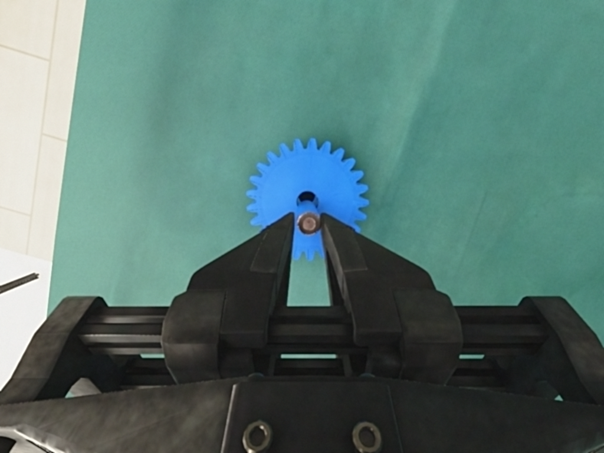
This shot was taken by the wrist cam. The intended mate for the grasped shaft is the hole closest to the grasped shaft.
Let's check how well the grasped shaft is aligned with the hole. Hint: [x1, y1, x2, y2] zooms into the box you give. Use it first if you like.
[250, 160, 350, 260]
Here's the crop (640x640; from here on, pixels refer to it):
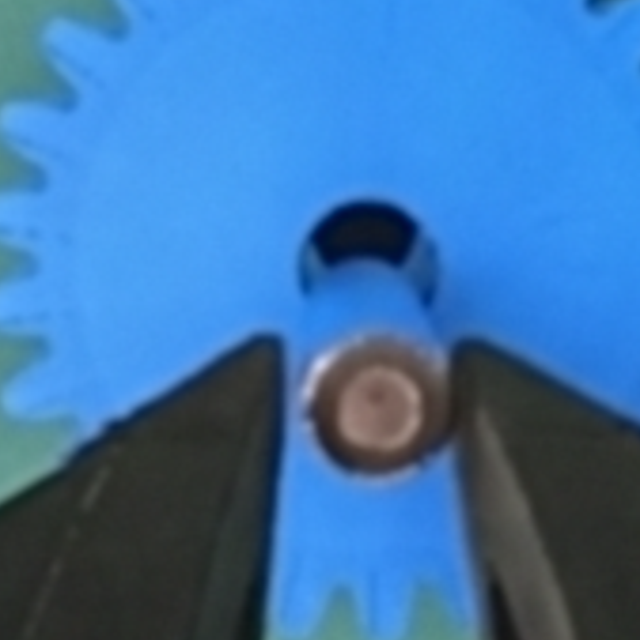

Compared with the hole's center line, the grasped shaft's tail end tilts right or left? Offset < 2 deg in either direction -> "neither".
neither

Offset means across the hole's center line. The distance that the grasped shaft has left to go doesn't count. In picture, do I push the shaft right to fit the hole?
Yes

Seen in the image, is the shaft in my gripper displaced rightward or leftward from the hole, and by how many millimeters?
Leftward, 0.7 mm

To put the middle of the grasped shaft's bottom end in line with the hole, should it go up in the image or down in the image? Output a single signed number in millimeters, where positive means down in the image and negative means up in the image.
-4.7

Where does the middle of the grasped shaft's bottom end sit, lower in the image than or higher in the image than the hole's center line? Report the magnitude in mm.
4.7 mm lower
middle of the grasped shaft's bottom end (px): (362, 316)
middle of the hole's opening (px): (369, 268)
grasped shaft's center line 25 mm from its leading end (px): (369, 356)
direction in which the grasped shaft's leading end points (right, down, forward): [-0.01, -0.20, 0.98]
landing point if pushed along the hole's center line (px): (361, 314)
